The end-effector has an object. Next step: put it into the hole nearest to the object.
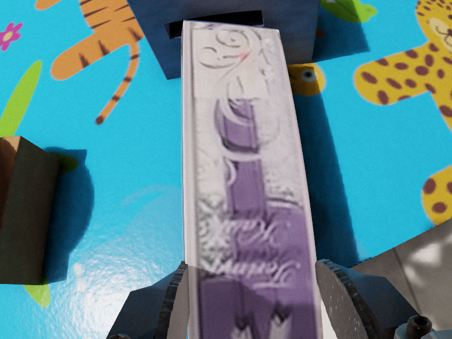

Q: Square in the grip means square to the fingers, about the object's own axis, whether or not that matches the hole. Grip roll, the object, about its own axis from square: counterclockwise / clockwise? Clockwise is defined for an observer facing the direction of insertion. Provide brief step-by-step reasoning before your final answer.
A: Across its leading end, its midline runs from (182, 27) to (276, 36)
Square in the fingers, that would run from (182, 35) to (278, 29)
So it's rolled about 13° clockwise
So: clockwise
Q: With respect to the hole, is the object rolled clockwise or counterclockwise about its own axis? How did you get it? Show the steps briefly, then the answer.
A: Across its leading end, its midline runs from (182, 27) to (276, 36)
Matched to the hole, that would run from (183, 37) to (278, 26)
So it's rolled about 18° clockwise
So: clockwise
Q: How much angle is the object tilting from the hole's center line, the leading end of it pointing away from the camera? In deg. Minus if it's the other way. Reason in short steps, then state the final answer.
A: If it were straight, the object would be seen about 49° from end-on
It's seen about 42° from end-on
Its rear end leans 49 - 42 = 7° toward the camera, so its leading end points away from the camera
So: 7
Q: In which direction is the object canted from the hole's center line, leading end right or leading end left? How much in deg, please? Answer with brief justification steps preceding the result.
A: Leading end at (230, 31)
50 mm back along its center line: (237, 105)
If it were straight, that would be at (240, 112)
The difference has a component of 2.0 px left
At about 2.25 px/mm, that's 2.0 / 2.25 = 0.9 mm
Its rear end leans asin(0.9 / 50) = 1° that way, so its leading end points right
So: right, 1 degree
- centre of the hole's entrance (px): (214, 24)
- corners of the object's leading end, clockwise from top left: (183, 19), (279, 29), (273, 44), (181, 35)
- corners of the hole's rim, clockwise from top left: (163, 23), (263, 9), (264, 27), (170, 40)
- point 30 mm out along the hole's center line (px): (219, 68)
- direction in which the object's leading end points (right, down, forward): [-0.05, -0.98, 0.22]
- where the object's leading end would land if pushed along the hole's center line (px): (229, 22)
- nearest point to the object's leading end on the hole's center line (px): (215, 32)
